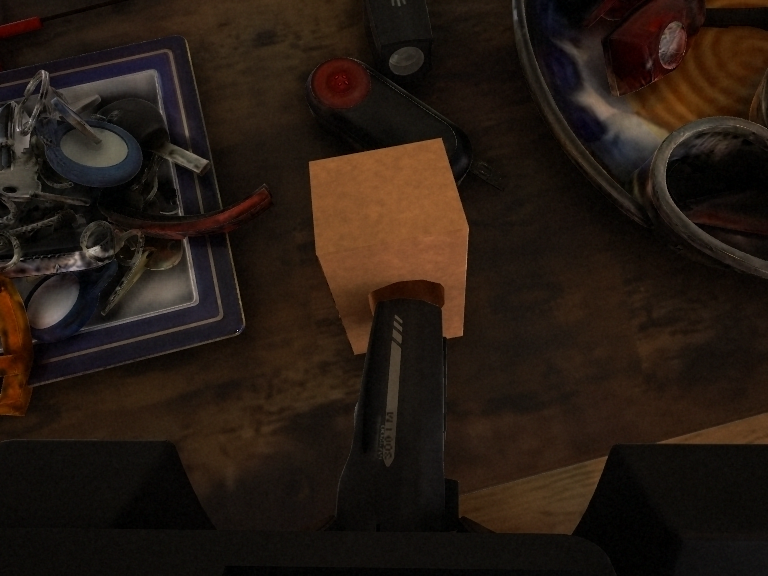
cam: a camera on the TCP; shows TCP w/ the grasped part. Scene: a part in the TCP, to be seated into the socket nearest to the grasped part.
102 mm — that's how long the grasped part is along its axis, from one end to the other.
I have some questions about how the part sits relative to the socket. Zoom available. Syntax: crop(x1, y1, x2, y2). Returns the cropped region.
crop(220, 196, 600, 576)
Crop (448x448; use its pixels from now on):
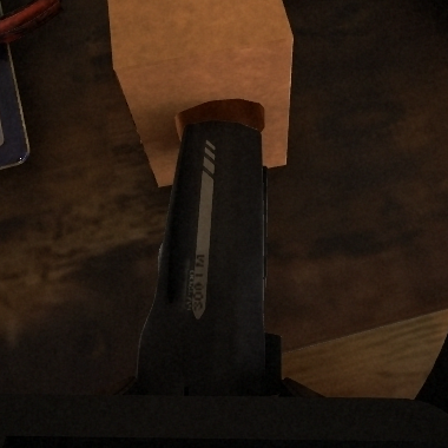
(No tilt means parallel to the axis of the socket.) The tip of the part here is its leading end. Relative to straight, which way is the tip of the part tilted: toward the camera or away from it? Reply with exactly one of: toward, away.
toward
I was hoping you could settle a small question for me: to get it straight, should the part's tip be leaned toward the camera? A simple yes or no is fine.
No
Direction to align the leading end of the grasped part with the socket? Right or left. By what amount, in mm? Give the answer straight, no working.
0.5 mm left
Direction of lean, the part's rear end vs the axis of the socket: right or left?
Left
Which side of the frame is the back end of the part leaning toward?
Left
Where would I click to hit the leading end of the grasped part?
[221, 136]
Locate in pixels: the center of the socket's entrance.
[218, 125]
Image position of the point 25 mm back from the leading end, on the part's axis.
[217, 210]
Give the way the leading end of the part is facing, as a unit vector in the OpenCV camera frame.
[0.08, -0.87, 0.49]
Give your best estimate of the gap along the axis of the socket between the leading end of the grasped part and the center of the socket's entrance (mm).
4.8
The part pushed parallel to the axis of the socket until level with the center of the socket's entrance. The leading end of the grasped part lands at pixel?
[219, 124]
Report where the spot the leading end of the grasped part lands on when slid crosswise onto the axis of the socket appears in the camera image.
[220, 138]
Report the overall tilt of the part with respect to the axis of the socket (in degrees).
13.0
